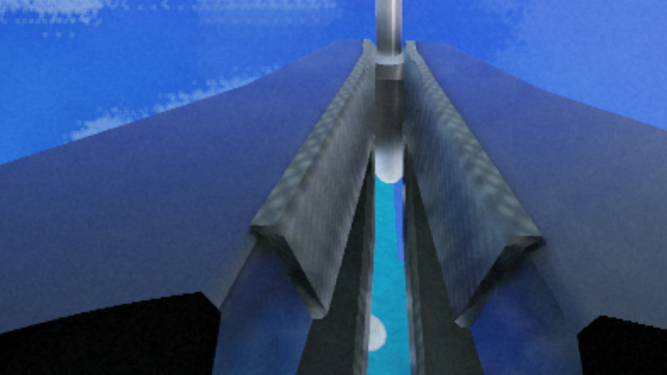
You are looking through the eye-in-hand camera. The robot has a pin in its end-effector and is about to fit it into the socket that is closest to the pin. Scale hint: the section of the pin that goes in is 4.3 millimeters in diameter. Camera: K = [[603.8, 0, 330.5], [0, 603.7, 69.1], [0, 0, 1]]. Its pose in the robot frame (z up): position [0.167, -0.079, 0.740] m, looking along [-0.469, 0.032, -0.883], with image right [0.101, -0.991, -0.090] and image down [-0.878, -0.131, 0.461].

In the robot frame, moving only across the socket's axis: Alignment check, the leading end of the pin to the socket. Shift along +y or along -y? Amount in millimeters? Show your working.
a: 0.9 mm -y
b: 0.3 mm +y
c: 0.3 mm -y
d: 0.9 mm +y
Move right ≈ 0.5 mm, along [0.00, -0.99, 0.11]
Move to the far side ≈ 3.5 mm, along [0.00, -0.11, -0.99]
y: 0.5 × -0.99 + 3.5 × -0.11 = -0.9 mm
Final answer: a
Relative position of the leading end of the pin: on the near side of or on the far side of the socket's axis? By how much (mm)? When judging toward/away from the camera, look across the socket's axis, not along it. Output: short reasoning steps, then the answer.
Leading end at [389, 178], socket at [364, 331]
Gap along the axis ≈ 36.4 mm
Pushed straight in, it lands at [358, 347]
Its miss has a component of 17.2 px to the near side
Scale that way ≈ 4.91 px/mm
Offset = 17.2 / 4.91 = 3.5 mm
Final answer: near side, 3.5 mm
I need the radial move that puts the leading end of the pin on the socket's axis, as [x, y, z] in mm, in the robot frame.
[0.0, -0.9, -3.4]
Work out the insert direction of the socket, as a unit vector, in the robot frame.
[-1.00, 0.00, 0.00]
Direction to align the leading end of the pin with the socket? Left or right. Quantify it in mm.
right, 0.5 mm
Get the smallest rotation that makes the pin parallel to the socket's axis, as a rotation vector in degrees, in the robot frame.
[0, -1, -9]
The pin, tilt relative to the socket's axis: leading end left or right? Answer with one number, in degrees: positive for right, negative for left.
+9
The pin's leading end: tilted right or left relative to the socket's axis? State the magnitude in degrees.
right, 9°
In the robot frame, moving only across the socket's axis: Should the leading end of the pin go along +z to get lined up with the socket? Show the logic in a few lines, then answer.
Move right ≈ 0.5 mm, along [0.00, -0.99, 0.11]
Move to the far side ≈ 3.5 mm, along [0.00, -0.11, -0.99]
z: 0.5 × 0.11 + 3.5 × -0.99 = -3.4 mm
Final answer: no
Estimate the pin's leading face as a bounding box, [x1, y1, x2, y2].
[374, 169, 404, 187]
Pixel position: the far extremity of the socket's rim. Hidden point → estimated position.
[367, 314]
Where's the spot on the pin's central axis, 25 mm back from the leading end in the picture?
[388, 13]
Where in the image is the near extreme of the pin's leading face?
[387, 187]
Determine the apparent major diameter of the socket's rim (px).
42 px
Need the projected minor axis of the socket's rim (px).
35 px
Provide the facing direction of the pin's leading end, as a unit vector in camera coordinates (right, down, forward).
[0.05, 0.90, 0.44]
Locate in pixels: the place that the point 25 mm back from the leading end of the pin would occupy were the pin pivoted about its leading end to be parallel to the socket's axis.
[419, 16]
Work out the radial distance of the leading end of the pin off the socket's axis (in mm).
3.5 mm
